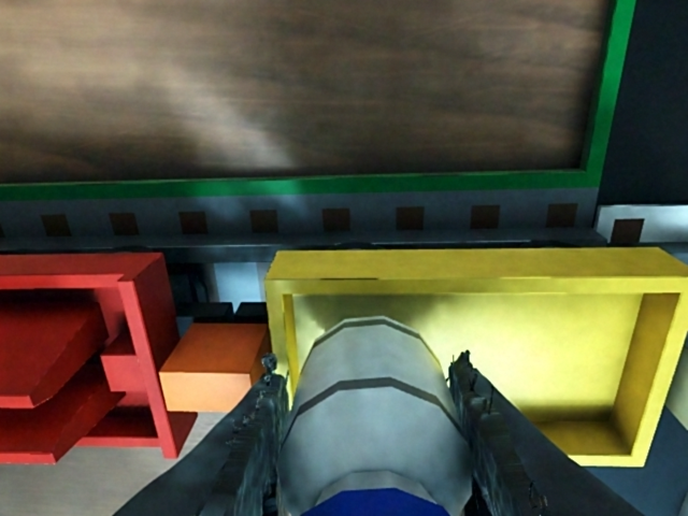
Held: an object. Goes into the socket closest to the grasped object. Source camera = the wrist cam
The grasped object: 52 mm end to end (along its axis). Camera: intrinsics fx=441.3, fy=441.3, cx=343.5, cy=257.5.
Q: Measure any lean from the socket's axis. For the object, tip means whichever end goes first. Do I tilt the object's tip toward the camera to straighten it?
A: Yes.

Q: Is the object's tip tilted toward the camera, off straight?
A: No.

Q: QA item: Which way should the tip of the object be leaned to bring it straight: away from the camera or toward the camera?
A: The tip should be leaned 7° toward the camera.

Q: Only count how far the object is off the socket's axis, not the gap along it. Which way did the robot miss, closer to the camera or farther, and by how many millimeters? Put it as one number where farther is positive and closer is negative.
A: -8 mm

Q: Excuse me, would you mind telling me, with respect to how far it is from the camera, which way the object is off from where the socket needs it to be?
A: Too near the camera

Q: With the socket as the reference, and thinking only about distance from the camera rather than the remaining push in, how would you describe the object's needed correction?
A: Further from the camera

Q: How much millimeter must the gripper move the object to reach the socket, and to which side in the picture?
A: 23 mm to the right

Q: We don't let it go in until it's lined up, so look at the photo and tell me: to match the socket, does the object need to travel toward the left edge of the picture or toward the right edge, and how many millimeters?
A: Toward the right edge, 23 mm

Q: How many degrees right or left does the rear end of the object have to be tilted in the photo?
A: 2° left.
